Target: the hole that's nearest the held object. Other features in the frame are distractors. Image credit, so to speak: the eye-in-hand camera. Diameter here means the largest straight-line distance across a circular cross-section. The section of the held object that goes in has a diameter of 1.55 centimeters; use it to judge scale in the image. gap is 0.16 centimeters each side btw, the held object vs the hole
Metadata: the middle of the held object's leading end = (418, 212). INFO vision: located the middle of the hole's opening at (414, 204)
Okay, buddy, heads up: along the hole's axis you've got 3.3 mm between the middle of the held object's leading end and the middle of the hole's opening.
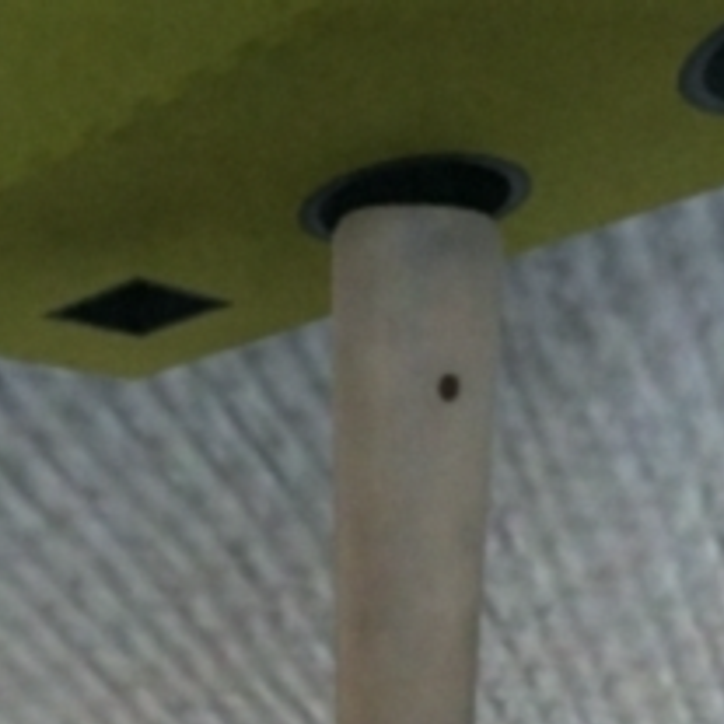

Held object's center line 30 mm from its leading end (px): (408, 585)
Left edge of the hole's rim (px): (317, 219)
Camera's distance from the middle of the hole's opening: 13.5 cm
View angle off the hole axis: 73 degrees
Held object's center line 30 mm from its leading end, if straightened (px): (445, 585)
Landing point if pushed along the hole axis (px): (415, 165)

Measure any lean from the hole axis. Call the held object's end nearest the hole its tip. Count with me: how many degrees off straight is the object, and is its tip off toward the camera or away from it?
9 degrees, toward the camera.

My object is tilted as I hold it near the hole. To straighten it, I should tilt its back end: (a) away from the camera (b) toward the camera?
b

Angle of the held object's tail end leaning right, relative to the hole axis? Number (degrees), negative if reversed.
-7

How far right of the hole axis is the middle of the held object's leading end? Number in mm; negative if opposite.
0.3

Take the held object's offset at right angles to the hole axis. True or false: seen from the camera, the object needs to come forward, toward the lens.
False

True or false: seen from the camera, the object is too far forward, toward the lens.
True
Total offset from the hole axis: 9.1 mm
